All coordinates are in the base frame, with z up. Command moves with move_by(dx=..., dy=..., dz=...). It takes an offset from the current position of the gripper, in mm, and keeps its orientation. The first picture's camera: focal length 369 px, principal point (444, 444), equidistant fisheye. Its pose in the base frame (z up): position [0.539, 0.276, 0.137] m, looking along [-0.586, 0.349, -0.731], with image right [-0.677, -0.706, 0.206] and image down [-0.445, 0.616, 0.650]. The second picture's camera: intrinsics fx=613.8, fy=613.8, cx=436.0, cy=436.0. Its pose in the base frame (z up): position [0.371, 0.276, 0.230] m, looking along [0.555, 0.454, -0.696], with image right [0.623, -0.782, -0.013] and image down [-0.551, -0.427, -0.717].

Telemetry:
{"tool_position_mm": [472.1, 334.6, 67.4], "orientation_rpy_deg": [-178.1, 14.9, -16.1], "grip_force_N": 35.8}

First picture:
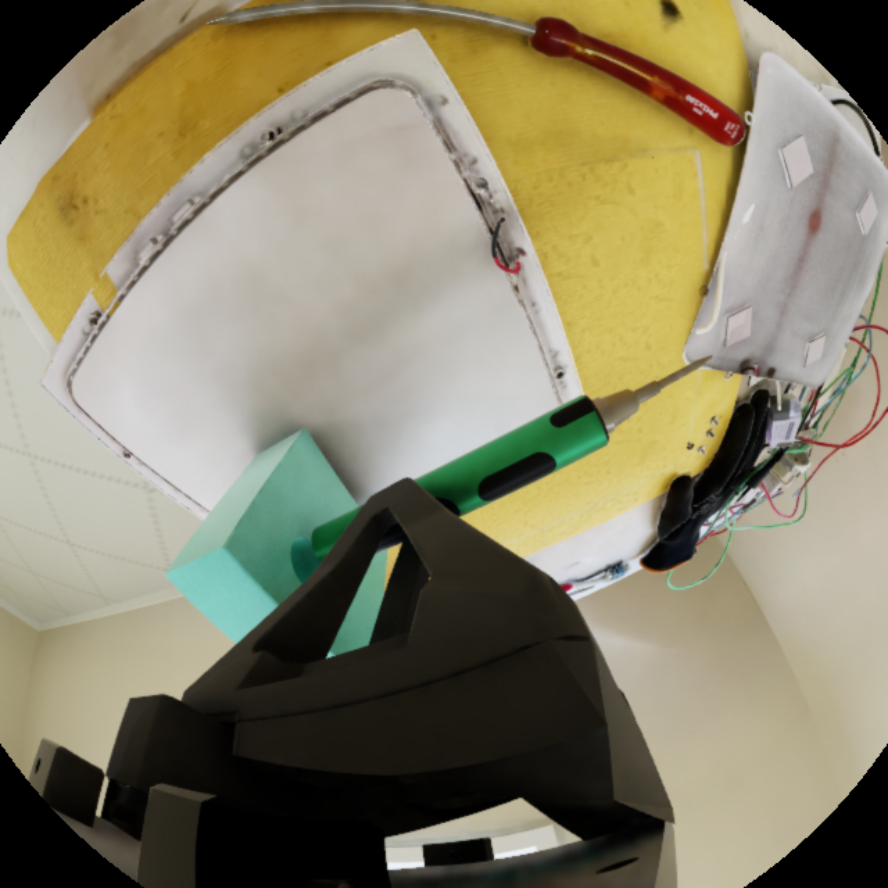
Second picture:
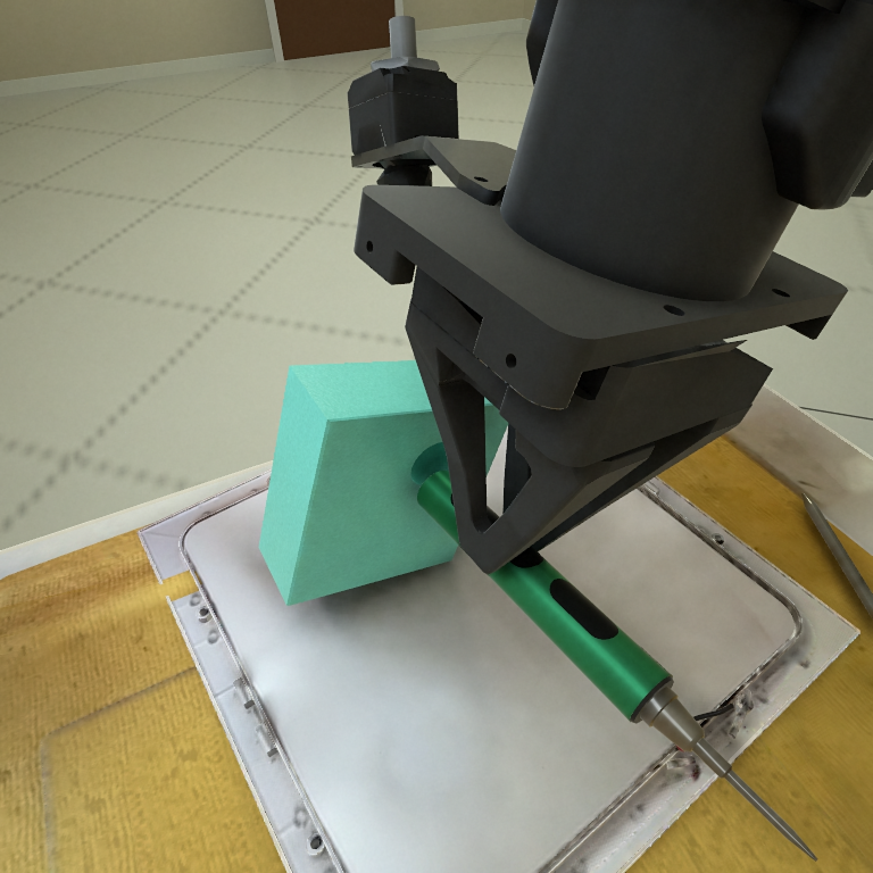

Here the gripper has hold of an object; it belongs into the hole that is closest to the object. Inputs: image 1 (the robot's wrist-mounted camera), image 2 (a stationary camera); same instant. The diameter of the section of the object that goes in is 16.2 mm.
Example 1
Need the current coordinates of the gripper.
[472.1, 334.6, 67.4]
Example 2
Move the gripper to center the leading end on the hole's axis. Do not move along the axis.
move_by(dx=2.9, dy=-1.1, dz=6.4)
